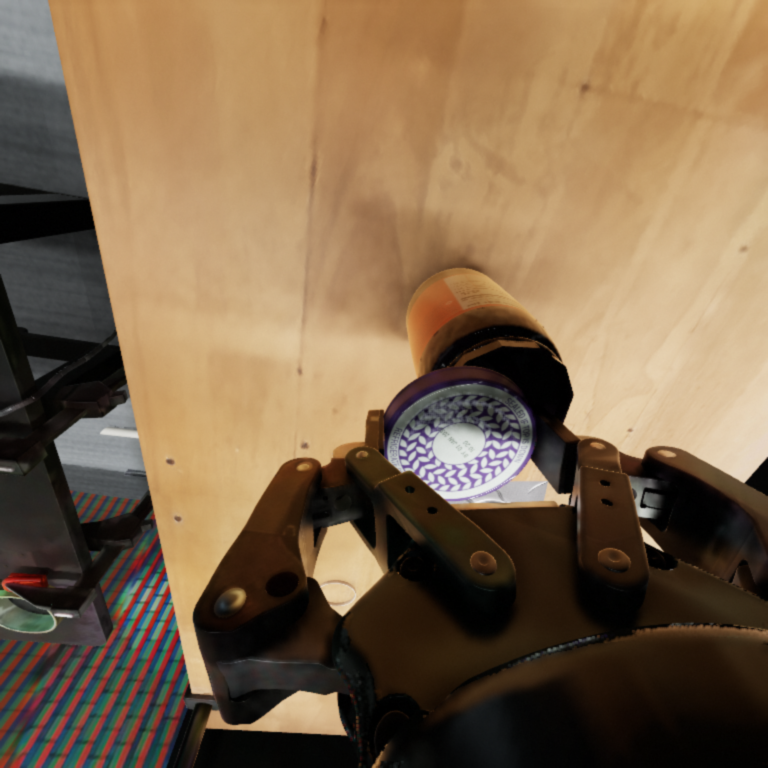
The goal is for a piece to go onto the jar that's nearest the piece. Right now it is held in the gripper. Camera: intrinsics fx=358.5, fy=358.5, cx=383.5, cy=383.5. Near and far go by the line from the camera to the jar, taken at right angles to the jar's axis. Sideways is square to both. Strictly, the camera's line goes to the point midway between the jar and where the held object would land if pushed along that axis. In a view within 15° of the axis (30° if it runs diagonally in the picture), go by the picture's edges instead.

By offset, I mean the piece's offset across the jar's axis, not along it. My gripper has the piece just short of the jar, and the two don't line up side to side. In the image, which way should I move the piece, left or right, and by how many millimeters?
Right, 24.7 mm
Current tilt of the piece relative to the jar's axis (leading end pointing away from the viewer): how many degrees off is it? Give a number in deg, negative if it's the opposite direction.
-1
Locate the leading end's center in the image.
x=454, y=432
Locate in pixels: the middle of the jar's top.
x=505, y=406
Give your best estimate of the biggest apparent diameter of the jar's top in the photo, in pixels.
137 px
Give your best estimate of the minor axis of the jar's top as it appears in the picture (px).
106 px
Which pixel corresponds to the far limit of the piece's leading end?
x=478, y=481
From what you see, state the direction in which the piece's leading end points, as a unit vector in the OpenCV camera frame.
[-0.03, -0.49, 0.87]
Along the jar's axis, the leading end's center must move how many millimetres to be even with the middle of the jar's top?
7.0 mm
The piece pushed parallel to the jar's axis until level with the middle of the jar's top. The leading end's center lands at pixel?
x=452, y=423
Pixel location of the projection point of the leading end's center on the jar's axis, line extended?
x=509, y=415
